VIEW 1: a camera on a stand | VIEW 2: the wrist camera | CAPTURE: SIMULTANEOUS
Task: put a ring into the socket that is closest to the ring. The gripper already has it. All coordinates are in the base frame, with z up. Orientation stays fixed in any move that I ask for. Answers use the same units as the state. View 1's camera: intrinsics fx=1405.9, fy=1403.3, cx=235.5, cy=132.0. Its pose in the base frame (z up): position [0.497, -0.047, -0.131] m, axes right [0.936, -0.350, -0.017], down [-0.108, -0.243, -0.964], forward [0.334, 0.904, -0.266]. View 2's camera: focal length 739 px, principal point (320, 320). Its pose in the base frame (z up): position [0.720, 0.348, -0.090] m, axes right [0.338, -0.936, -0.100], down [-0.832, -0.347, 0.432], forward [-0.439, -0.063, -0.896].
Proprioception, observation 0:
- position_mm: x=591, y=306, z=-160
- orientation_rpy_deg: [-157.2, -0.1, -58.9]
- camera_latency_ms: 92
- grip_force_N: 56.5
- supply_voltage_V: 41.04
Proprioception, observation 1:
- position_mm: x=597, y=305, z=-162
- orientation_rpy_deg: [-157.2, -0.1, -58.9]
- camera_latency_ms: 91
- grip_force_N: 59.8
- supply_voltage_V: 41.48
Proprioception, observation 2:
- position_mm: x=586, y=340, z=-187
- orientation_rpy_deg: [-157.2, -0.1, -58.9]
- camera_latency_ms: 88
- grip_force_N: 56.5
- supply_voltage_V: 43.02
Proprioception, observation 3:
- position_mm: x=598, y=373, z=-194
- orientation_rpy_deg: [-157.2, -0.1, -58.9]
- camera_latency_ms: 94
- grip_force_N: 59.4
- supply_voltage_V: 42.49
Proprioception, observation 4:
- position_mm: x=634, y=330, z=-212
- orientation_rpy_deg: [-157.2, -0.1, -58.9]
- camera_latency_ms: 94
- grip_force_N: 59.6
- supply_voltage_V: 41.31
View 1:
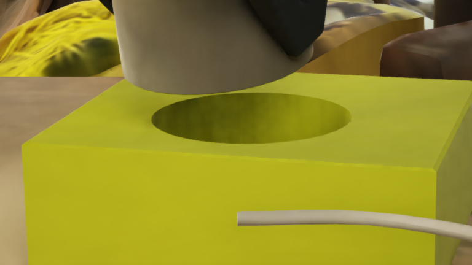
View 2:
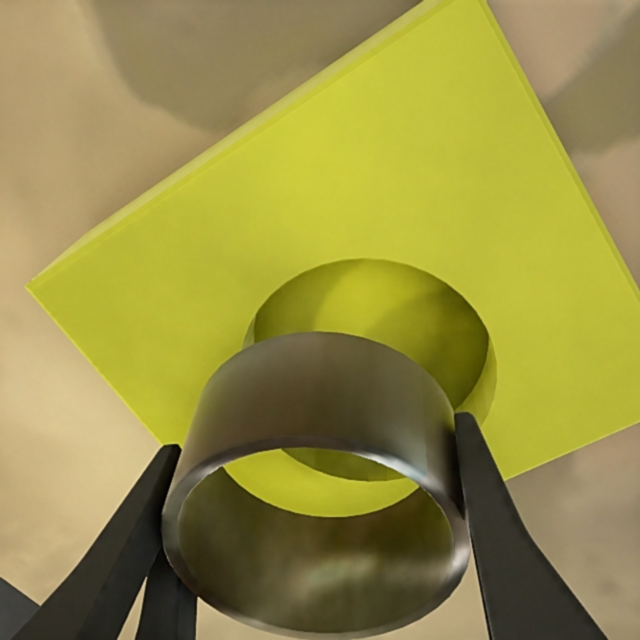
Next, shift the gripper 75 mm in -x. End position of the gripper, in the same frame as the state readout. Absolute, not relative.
x=559, y=330, z=-212
